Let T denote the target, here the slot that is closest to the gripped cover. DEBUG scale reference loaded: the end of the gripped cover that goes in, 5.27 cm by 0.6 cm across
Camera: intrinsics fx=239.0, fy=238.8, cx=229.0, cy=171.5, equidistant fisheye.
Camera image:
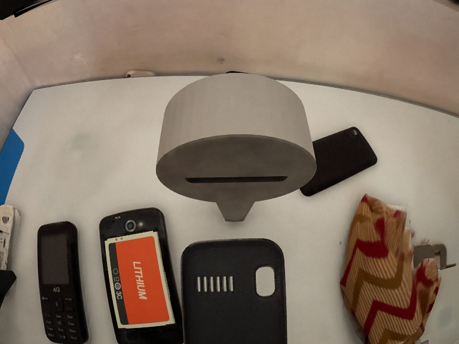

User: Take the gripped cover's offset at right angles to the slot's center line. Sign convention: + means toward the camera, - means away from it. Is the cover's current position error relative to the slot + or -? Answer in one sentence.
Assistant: The error is -.
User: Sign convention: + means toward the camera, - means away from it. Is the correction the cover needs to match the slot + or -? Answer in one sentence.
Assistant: The correction is +.
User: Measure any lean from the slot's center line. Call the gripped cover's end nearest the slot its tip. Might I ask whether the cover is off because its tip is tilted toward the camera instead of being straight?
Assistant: Yes
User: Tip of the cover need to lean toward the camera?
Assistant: No
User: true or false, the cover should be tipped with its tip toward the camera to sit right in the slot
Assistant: false
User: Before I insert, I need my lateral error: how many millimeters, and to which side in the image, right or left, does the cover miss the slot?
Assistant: 3.4 mm, left
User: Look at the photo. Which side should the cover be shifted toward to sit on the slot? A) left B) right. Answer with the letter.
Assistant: B
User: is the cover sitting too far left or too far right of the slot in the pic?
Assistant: too far left
